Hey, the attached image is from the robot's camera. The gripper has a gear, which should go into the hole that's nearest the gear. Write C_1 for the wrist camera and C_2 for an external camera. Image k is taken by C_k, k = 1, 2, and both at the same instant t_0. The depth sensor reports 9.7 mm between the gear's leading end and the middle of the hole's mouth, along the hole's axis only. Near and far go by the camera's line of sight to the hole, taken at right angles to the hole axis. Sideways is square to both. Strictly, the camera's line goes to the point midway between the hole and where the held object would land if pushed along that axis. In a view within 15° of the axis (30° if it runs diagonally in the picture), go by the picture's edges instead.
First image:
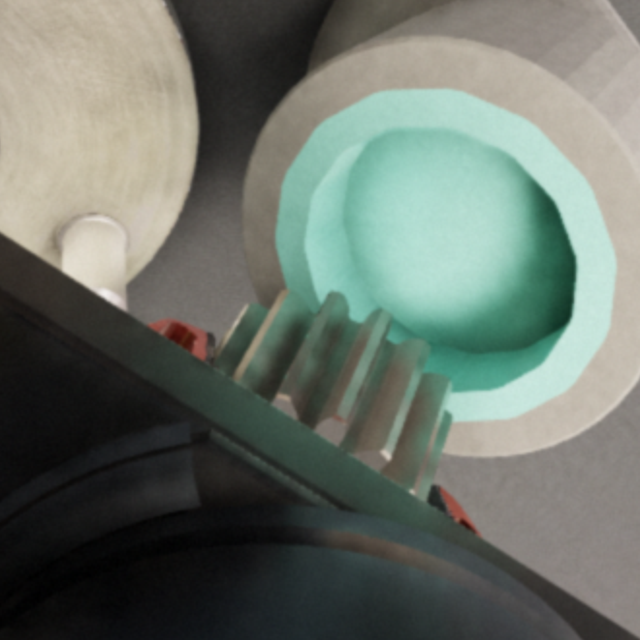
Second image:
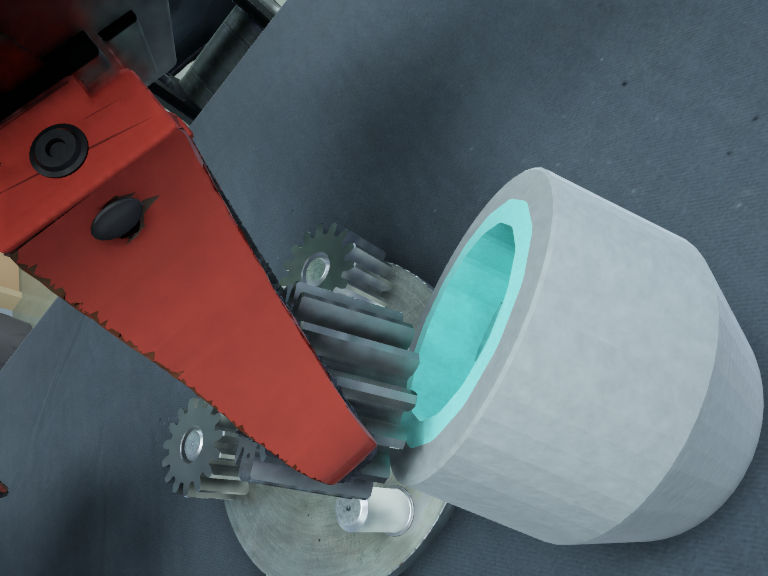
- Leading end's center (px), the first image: (336, 382)
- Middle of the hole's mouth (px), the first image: (432, 267)
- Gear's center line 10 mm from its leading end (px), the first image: (318, 422)
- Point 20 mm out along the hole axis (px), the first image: (383, 318)
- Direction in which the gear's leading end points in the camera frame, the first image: [0.32, -0.65, 0.69]
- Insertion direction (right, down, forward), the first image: [0.46, -0.45, 0.76]
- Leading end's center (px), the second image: (374, 402)
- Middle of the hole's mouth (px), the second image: (457, 319)
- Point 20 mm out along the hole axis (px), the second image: (378, 283)
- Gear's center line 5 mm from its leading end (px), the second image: (353, 397)
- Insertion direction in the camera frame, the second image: [0.90, 0.41, 0.13]
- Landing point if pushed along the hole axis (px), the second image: (412, 418)
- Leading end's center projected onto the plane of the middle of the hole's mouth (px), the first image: (359, 357)
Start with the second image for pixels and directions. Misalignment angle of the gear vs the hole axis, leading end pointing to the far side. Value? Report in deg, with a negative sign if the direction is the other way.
13
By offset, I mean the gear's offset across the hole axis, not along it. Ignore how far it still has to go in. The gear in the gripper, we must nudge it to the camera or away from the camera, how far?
To the camera, 3 mm.
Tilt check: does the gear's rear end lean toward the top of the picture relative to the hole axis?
No
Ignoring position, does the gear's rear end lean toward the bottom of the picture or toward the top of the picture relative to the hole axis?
Down
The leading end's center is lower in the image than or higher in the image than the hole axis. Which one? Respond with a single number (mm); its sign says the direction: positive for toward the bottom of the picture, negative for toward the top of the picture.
25
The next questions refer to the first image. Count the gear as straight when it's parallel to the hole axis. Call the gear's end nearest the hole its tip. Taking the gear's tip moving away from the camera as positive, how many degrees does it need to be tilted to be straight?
5°
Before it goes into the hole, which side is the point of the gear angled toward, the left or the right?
It's angled toward the left.
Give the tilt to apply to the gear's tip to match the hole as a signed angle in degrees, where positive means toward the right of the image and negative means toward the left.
+14°
